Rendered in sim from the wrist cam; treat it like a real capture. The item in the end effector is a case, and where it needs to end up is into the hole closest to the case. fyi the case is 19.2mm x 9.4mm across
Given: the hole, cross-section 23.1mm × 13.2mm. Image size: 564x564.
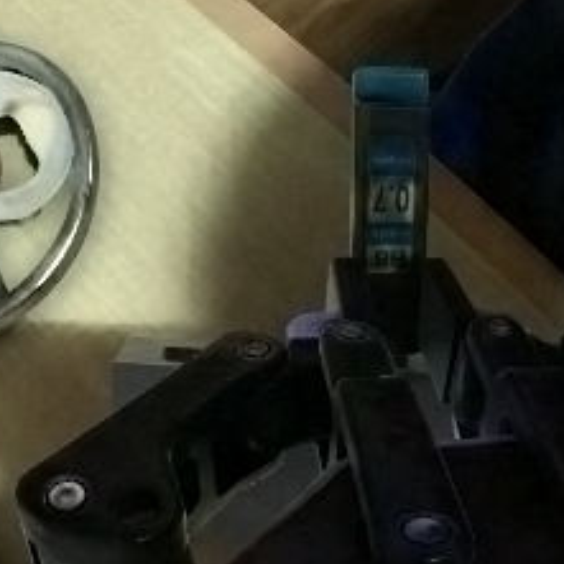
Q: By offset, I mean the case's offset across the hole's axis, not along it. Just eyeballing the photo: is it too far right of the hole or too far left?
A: It's too far right.

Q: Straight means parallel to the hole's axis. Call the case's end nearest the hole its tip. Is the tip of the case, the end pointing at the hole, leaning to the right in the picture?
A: Yes

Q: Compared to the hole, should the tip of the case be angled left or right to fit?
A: Left.
